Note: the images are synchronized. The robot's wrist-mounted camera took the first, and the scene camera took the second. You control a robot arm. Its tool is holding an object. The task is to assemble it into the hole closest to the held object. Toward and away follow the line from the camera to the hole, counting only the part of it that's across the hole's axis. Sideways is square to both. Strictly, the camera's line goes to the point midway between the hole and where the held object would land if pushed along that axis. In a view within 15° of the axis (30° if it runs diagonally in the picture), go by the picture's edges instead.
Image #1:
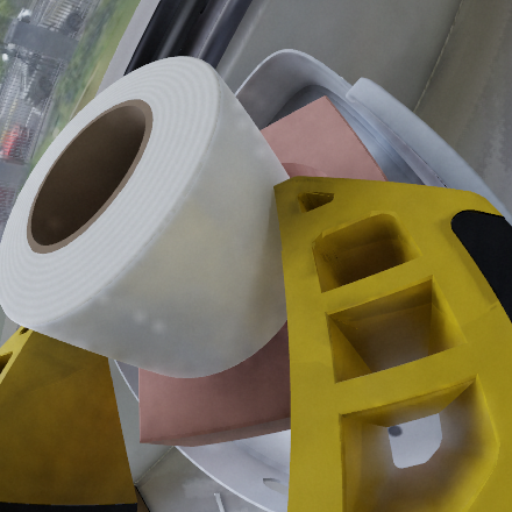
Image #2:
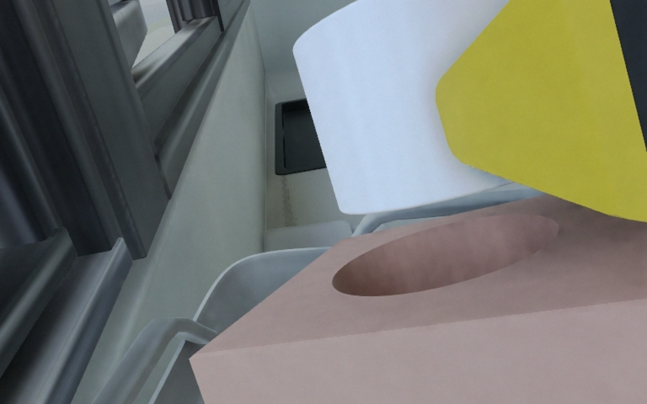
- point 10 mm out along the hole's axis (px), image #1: (243, 224)
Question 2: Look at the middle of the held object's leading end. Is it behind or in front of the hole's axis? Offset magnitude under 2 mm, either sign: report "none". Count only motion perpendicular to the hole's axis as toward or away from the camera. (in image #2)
in front
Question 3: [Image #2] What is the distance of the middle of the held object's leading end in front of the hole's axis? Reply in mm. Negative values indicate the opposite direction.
14
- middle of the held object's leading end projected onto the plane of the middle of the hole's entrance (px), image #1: (235, 289)
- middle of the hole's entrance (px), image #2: (438, 250)
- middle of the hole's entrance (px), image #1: (257, 240)
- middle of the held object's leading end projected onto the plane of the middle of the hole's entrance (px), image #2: (483, 253)
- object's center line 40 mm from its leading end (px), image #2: (419, 19)
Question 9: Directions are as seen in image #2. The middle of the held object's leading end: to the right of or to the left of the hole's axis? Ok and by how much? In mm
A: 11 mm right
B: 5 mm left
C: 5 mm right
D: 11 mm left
A
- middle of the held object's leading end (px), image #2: (461, 176)
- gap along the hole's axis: 21 mm
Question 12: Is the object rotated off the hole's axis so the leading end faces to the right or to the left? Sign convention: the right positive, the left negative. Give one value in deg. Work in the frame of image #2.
-0.9
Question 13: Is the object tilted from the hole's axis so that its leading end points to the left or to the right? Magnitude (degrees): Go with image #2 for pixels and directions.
left, 0.9°
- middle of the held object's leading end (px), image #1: (199, 260)
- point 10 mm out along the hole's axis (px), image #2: (429, 217)
